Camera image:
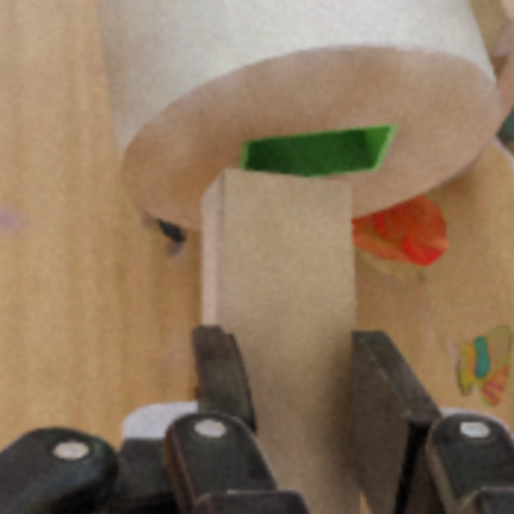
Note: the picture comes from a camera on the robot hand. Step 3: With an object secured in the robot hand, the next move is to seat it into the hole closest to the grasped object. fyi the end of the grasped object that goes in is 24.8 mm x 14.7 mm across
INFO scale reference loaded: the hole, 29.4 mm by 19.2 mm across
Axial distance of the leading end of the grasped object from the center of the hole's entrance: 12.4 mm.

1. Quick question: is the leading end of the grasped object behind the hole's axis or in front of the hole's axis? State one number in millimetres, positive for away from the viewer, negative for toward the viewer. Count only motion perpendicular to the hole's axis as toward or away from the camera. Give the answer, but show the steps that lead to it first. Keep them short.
Leading end at (274, 187), hole at (315, 155)
Gap along the axis ≈ 12.4 mm
Pushed straight in, it lands at (262, 130)
Its miss has a component of 35.2 px toward the viewer
Scale that way ≈ 2.24 px/mm
Offset = 35.2 / 2.24 = 15.7 mm
=> -15.7
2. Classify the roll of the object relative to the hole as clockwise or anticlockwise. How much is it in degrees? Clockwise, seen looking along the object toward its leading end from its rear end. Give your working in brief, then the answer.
Across its leading end, its midline runs from (211, 181) to (335, 194)
Matched to the hole, that would run from (209, 186) to (339, 189)
So it's rolled about 13° clockwise
=> Clockwise, 13 degrees
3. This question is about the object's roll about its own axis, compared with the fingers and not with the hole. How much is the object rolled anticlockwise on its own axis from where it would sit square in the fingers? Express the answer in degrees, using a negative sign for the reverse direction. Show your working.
Across its leading end, its midline runs from (211, 181) to (335, 194)
Square in the fingers, that would run from (209, 185) to (338, 190)
So it's rolled about 10° clockwise
=> -10
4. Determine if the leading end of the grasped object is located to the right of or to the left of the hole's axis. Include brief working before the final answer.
Leading end at (274, 187), hole at (315, 155)
Gap along the axis ≈ 12.4 mm
Pushed straight in, it lands at (262, 130)
Its miss has a component of 45.6 px to the left
Scale that way ≈ 4.97 px/mm
Offset = 45.6 / 4.97 = 9.2 mm
=> Left
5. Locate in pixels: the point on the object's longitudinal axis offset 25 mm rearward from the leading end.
(278, 316)
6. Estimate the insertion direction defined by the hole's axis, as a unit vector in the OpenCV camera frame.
[-0.12, -0.95, 0.30]
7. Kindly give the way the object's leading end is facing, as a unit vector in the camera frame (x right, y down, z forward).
[0.02, -0.97, 0.22]
